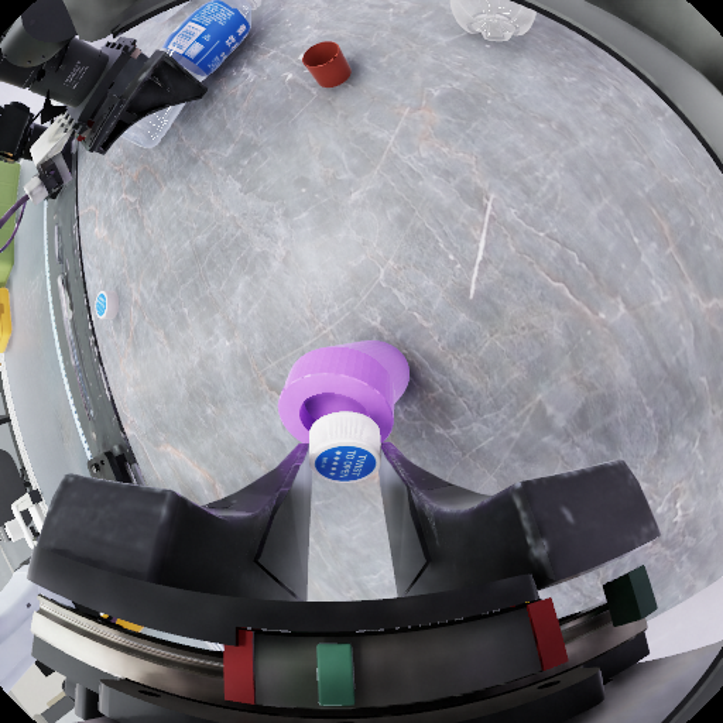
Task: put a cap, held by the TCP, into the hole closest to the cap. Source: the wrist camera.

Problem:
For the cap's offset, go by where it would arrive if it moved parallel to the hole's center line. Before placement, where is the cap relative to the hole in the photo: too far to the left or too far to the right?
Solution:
It's too far to the right.
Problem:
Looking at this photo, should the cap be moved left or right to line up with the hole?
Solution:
It should be moved left.
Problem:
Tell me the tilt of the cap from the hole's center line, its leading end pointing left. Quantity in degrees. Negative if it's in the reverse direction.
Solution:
+9
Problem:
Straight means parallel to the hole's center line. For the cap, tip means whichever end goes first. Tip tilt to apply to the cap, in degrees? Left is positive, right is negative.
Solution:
-9°
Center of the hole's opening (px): x=334, y=419
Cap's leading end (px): x=344, y=435
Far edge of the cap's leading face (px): x=340, y=456
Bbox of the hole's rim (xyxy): [299, 392, 370, 442]
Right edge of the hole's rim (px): x=369, y=426
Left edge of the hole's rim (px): x=299, y=412
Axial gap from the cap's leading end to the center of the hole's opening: 8.9 mm
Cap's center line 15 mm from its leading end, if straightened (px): x=339, y=463
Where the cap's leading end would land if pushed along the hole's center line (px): x=347, y=421
